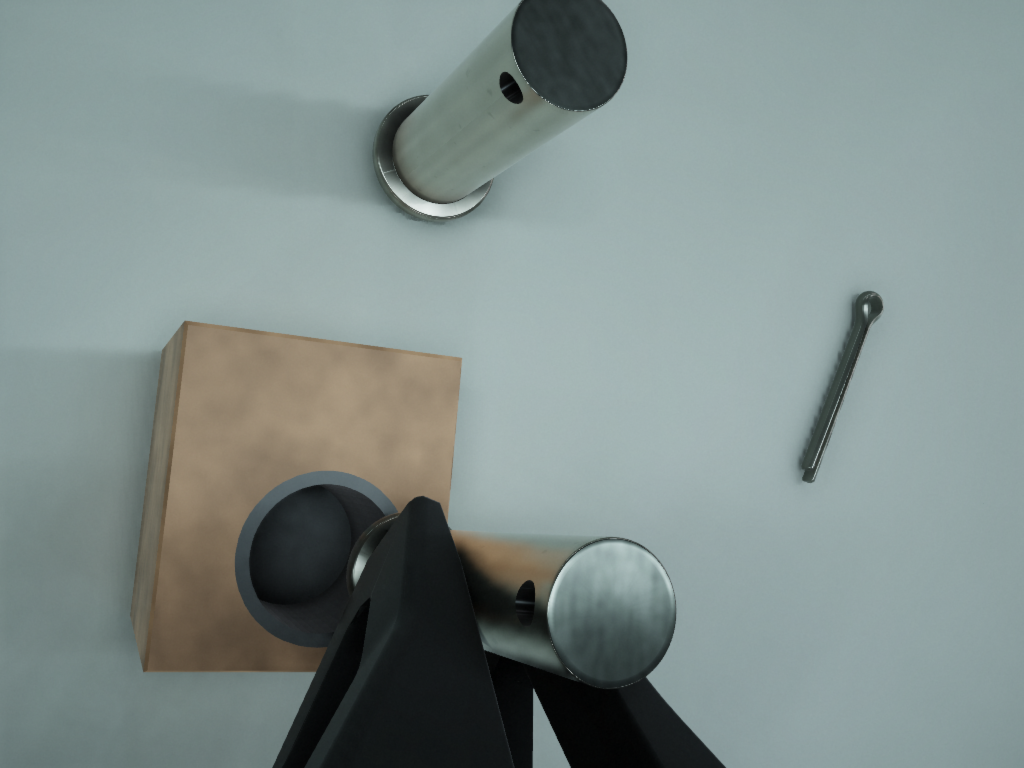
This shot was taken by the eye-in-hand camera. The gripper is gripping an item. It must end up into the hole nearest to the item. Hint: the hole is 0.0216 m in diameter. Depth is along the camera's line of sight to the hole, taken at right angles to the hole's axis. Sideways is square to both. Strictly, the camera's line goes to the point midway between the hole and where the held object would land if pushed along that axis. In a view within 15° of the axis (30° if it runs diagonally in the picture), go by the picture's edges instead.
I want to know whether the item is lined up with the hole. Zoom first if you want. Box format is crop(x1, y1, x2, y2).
crop(130, 268, 630, 768)
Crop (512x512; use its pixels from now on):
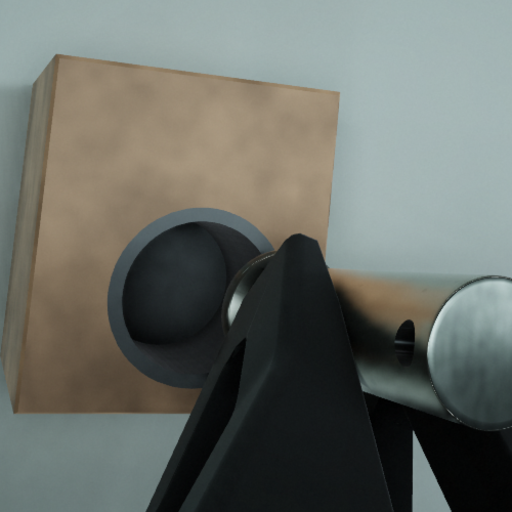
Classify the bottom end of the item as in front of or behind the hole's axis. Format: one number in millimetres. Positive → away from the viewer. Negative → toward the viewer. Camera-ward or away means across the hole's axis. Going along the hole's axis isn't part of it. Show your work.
Leading end at x=282, y=313, hole at x=199, y=297
Gap along the axis ≈ 1.5 mm
Pushed straight in, it lands at x=279, y=311
Its miss has a component of 78.4 px away from the viewer
Scale that way ≈ 6.64 px/mm
Offset = 78.4 / 6.64 = 11.8 mm
=> +11.8
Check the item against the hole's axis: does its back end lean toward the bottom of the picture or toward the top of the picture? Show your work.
Leading end at x=282, y=313
50 mm back along its center line: x=432, y=341
If it were straight, that would be at x=431, y=374
The difference has a component of 31.0 px toward the top of the picture
At about 10.23 px/mm, that's 31.0 / 10.23 = 3.0 mm
Its back end leans asin(3.0 / 50) = 3° that way, so its leading end points toward the bottom of the picture
=> Up
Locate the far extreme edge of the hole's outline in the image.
x=265, y=326
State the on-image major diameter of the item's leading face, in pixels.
129
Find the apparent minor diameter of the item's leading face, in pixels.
120
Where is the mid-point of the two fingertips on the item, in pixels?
x=335, y=286
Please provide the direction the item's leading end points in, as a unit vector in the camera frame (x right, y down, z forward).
[-0.40, 0.12, 0.91]
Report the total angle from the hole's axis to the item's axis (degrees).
4
